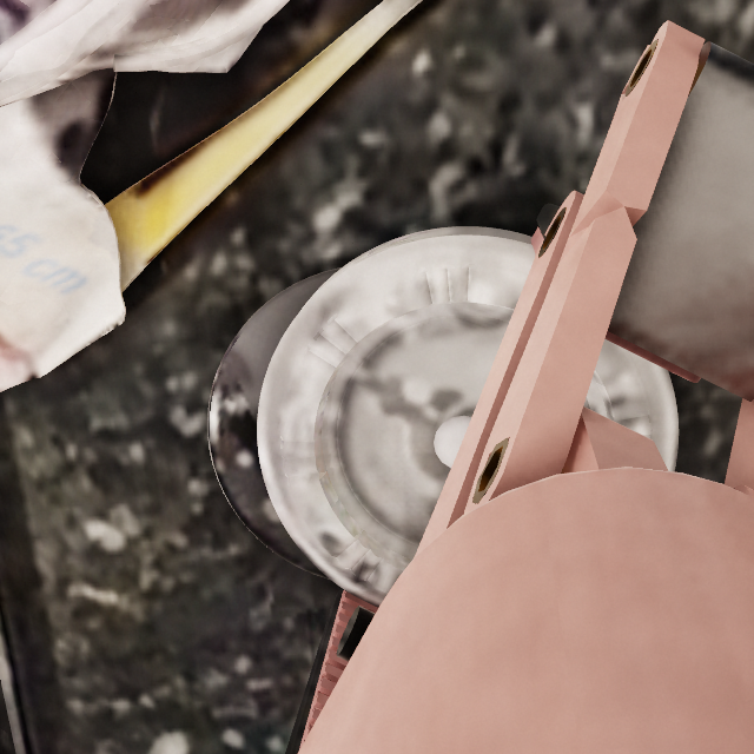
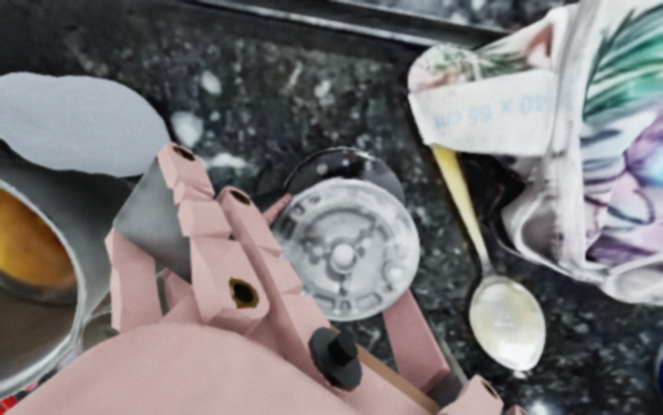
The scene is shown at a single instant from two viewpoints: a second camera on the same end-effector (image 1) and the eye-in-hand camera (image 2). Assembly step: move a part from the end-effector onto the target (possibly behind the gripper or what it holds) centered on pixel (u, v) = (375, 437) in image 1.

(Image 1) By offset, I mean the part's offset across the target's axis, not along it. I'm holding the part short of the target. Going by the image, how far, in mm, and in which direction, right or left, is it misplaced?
17.7 mm, right
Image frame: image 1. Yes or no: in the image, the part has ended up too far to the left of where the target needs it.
No
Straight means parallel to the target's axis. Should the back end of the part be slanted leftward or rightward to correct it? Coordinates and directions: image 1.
It should be slanted rightward.
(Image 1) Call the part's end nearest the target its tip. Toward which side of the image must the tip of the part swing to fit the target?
Left
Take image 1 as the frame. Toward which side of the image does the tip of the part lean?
Right
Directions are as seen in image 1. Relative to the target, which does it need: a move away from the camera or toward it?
away
